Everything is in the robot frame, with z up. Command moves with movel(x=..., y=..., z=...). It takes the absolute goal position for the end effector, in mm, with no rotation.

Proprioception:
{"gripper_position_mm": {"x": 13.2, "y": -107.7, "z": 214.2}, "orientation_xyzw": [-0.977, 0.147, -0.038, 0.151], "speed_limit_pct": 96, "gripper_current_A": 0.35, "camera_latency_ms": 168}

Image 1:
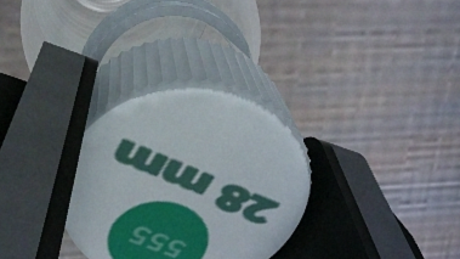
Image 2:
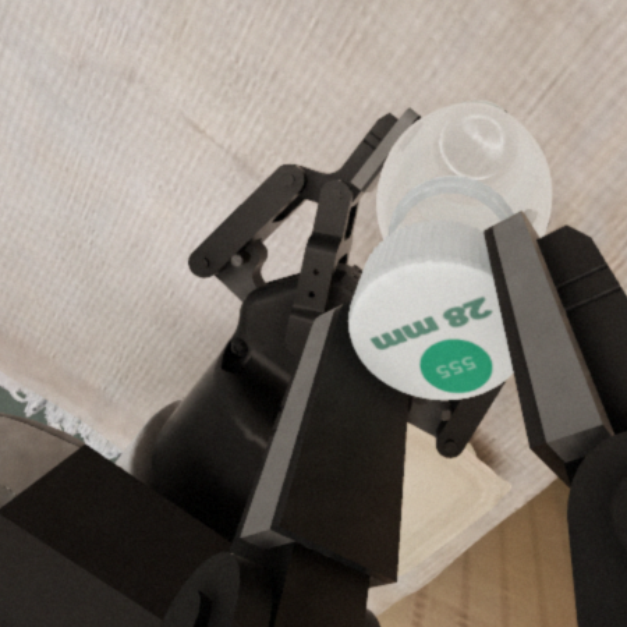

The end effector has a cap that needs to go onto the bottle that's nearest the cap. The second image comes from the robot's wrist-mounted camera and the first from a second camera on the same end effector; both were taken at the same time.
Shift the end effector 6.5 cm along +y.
movel(x=13.2, y=-42.7, z=214.2)
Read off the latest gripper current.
0.35 A
